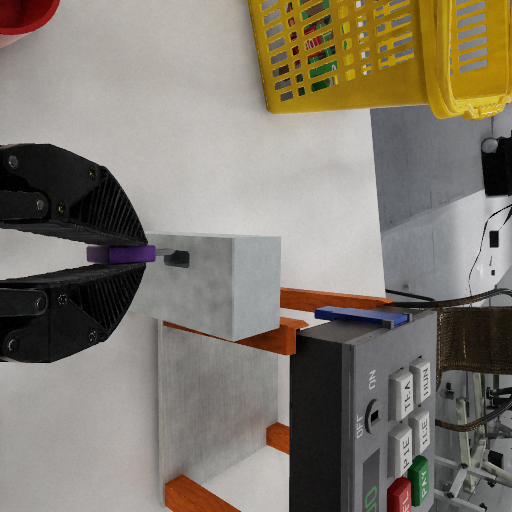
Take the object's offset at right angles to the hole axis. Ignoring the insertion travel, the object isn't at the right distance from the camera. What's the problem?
It's too close to the camera.
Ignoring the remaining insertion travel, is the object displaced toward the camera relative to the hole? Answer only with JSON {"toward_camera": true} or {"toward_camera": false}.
{"toward_camera": true}
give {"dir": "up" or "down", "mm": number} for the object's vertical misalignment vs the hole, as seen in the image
{"dir": "up", "mm": 4.4}
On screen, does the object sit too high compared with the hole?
Yes
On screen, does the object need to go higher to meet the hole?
No
